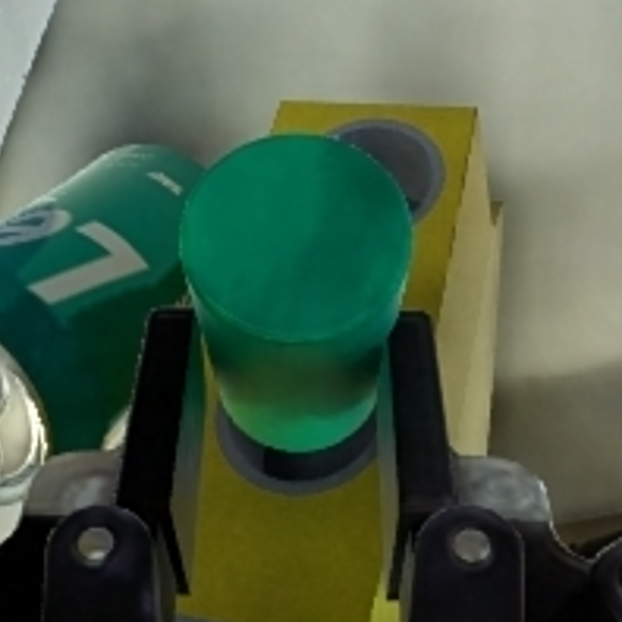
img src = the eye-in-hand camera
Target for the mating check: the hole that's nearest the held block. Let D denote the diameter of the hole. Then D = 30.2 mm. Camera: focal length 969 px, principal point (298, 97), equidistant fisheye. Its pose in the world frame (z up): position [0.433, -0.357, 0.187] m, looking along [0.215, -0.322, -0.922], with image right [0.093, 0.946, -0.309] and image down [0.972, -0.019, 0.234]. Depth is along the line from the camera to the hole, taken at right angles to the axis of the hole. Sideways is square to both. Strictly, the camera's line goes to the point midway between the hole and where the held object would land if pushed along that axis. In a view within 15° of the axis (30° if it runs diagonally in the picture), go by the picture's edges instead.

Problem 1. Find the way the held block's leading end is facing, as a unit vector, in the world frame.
[0.72, -0.27, -0.64]
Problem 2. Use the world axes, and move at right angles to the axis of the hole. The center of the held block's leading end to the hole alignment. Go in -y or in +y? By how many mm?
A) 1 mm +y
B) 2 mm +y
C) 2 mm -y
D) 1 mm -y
C
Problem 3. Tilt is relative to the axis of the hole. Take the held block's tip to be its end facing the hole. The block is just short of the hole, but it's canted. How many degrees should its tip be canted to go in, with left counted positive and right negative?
-7°
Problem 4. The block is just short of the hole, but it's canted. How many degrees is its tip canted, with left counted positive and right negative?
+7°
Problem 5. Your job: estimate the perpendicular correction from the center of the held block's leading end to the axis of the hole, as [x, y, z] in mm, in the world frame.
[0.5, -2.1, 0.8]
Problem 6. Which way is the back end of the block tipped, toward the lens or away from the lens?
Toward the lens
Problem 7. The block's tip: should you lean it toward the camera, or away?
toward
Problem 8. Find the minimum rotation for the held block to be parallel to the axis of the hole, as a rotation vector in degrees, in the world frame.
[7, -8, 12]
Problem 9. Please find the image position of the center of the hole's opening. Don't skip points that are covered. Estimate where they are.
(303, 409)
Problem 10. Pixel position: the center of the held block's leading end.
(299, 374)
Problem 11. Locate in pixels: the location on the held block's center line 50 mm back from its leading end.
(294, 261)
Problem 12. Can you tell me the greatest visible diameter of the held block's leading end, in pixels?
164 px
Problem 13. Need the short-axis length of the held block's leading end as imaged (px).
153 px
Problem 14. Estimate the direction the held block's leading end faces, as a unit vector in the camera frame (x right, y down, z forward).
[0.01, 0.56, 0.83]
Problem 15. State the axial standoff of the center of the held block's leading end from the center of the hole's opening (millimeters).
14 mm
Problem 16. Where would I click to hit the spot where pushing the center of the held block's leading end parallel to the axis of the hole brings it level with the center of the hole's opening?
(315, 406)
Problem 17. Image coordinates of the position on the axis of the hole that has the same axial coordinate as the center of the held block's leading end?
(287, 377)
